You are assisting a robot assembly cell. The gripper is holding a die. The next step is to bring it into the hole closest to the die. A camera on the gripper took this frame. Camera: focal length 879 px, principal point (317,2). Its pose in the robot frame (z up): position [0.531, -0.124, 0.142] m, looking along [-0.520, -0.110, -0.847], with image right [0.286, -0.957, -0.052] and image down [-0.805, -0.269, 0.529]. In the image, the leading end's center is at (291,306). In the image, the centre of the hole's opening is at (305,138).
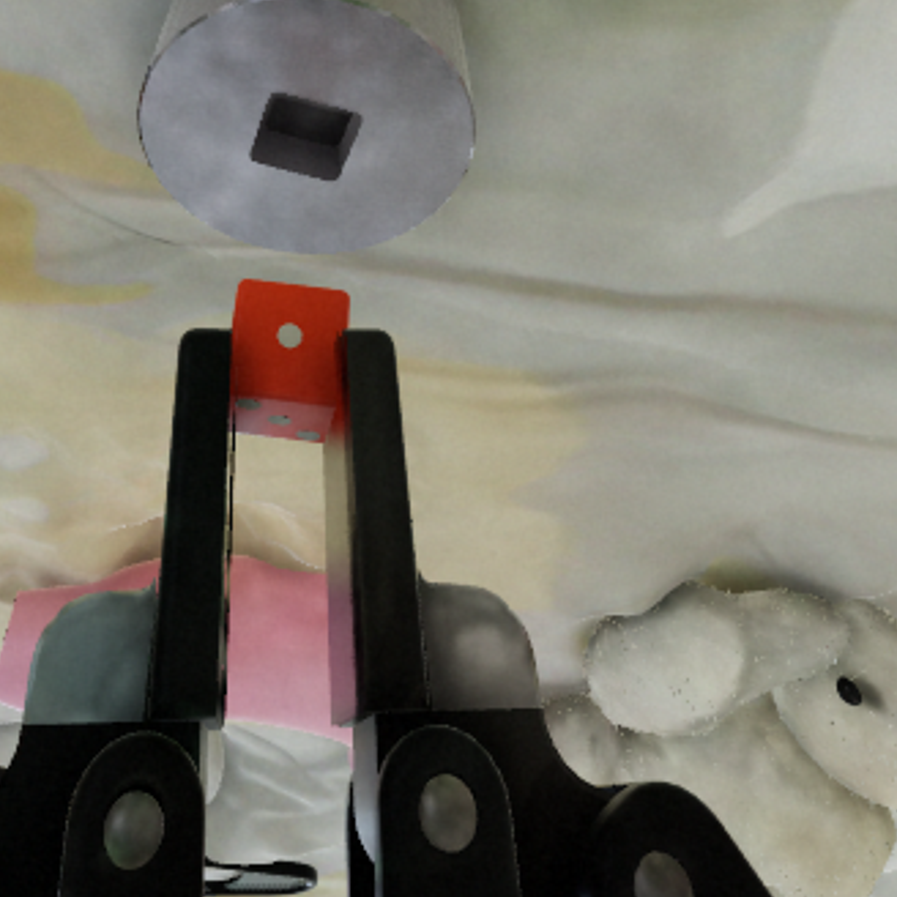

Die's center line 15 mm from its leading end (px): (279,416)
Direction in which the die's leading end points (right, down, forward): [0.08, -0.70, 0.71]
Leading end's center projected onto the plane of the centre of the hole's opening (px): (306,147)
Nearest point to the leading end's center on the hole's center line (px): (289,296)
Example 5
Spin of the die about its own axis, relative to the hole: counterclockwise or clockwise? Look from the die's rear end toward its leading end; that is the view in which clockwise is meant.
Counterclockwise
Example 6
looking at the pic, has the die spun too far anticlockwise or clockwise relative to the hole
anticlockwise
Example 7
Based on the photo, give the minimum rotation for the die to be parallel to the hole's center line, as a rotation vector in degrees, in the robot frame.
[-2, 13, 0]
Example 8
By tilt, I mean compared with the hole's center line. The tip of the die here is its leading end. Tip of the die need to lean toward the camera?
No
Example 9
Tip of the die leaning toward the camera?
Yes
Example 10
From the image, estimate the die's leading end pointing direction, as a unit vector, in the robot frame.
[0.22, 0.04, -0.98]
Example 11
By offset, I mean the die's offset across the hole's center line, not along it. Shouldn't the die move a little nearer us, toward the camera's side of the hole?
Yes
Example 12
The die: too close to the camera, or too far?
Too far
